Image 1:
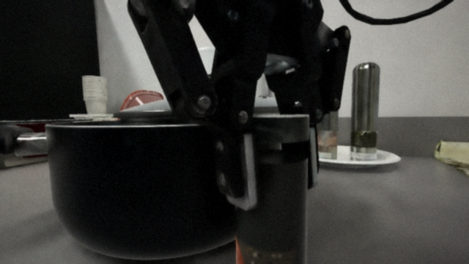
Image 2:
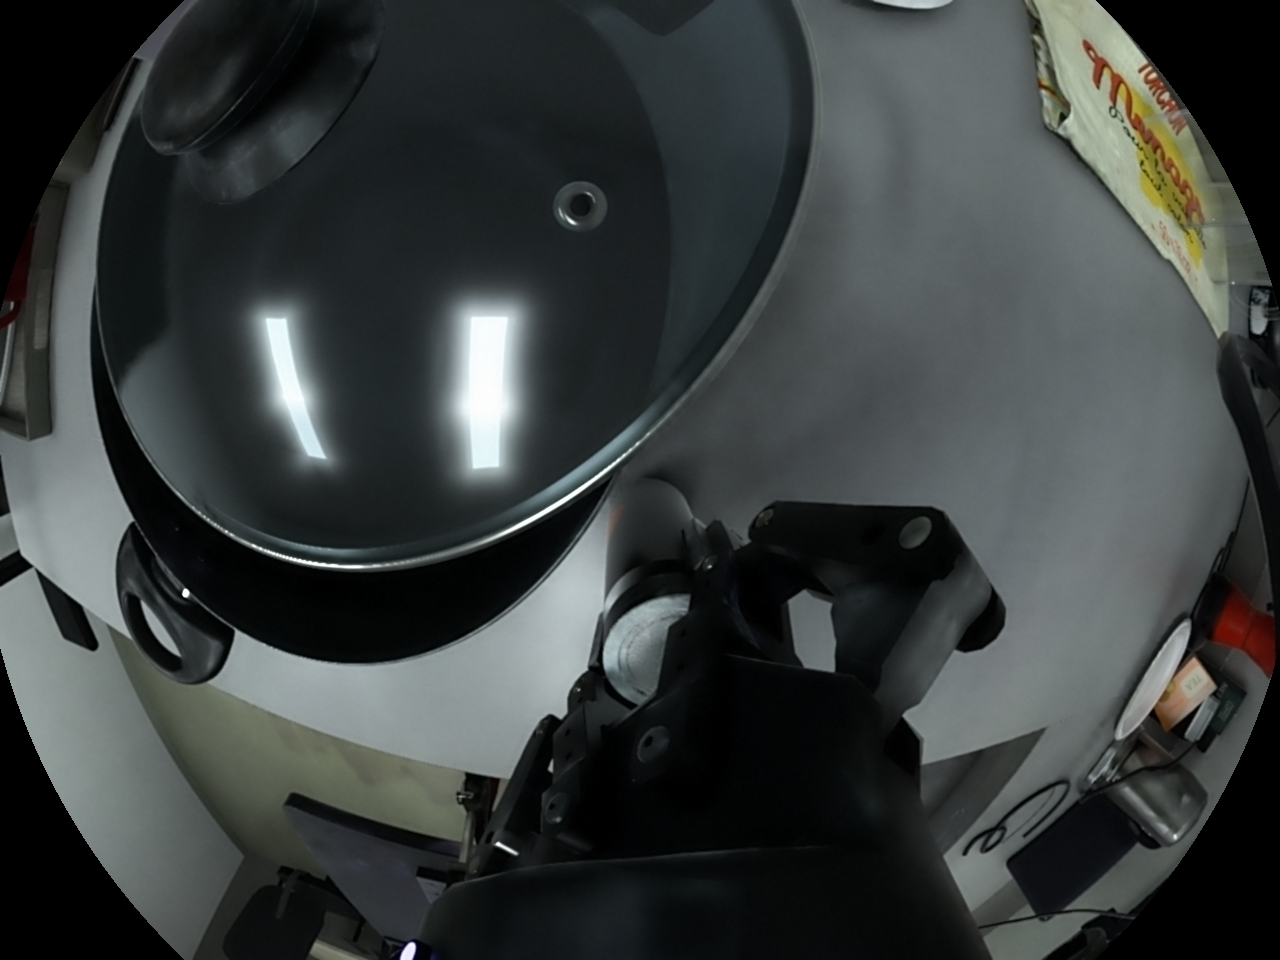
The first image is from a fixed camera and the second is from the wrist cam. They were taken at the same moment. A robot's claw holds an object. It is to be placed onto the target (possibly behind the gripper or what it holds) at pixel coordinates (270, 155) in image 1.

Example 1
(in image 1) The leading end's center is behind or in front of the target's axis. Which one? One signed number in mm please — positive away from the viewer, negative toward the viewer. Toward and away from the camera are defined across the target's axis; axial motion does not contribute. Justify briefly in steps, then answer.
Image 1: leading end at (270, 138), target at (270, 155)
Image 2: leading end at (671, 632), target at (667, 616)
Let g be the gap along the axis, d the offset away from image 1's camera, and s the offset to the right in image 1
s ≈ 0.2 mm
In image 1 it looks 9.6 mm out along the axis: 0.98 g + 0.19 d = 9.6
In image 2 it looks 5.0 mm out along the axis: 0.55 g - 0.83 d + 0.06 s = 5.0
Solving: g = 9.7 mm, d = 0.4 mm
Answer: 0.4

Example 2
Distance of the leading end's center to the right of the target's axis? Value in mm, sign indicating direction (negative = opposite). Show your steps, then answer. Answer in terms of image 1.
Leading end at (270, 138), target at (270, 155)
Gap along the axis ≈ 9.7 mm
Pushed straight on, it lands at (270, 155)
Its miss has a component of 0.4 px to the right
Scale that way ≈ 1.8 px/mm
Offset = 0.4 / 1.8 = 0.2 mm
Answer: 0.2
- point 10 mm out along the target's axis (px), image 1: (270, 137)
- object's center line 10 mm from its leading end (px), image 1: (270, 120)
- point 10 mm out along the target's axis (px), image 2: (671, 634)
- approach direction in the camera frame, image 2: [-0.05, -0.27, 0.96]
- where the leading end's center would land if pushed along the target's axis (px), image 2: (668, 615)

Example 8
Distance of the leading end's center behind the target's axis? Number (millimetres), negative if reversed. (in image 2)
-0.4

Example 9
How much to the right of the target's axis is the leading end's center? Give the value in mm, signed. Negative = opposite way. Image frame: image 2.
0.2
